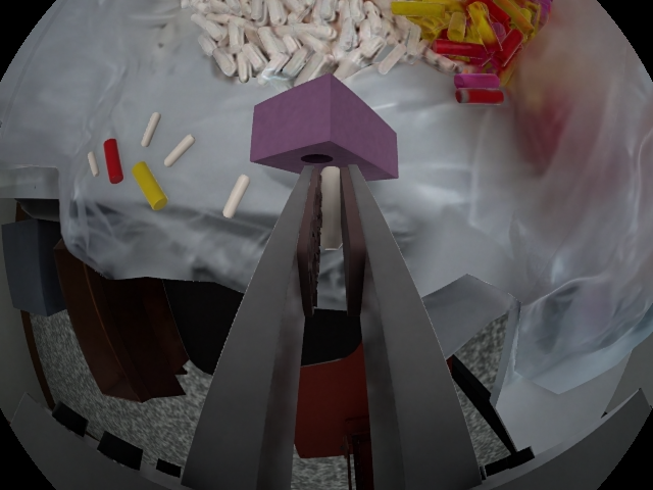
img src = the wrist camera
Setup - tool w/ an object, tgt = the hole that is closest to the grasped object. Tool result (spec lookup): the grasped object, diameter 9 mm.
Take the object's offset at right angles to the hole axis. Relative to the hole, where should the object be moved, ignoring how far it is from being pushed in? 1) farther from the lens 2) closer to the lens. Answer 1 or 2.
1
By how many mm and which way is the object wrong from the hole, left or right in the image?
6 mm right
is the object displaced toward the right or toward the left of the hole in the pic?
toward the right
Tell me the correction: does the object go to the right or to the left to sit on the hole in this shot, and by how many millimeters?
To the left, 6 millimeters
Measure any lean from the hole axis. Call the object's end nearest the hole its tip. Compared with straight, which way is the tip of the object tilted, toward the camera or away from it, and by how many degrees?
Away from the camera, 12°
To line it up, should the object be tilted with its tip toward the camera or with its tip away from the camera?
Tilt it 12° with its tip toward the camera.
